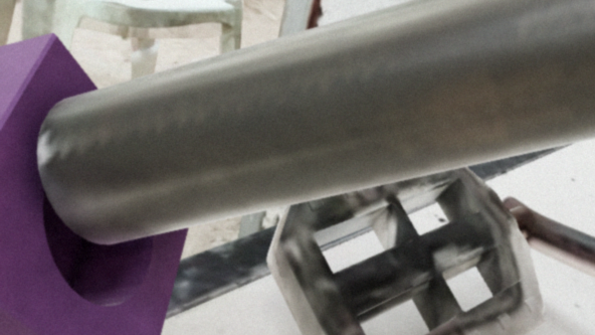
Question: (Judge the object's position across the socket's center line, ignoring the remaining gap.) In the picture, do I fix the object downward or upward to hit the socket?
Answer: Fix it downward in the picture.
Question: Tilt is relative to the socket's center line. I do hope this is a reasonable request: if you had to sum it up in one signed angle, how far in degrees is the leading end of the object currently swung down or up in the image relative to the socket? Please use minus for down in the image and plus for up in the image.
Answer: -2°
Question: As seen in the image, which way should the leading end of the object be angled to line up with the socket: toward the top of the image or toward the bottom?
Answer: top
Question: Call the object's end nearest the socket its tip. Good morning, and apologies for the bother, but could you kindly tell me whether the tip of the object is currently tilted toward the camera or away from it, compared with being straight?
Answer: Away
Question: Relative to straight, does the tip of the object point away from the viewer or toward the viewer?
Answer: away
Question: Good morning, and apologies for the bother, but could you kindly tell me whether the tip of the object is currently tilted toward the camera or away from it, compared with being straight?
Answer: Away
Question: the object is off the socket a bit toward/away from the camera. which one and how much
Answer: toward, 4.1 mm
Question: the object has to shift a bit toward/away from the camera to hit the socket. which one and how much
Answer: away, 4.1 mm
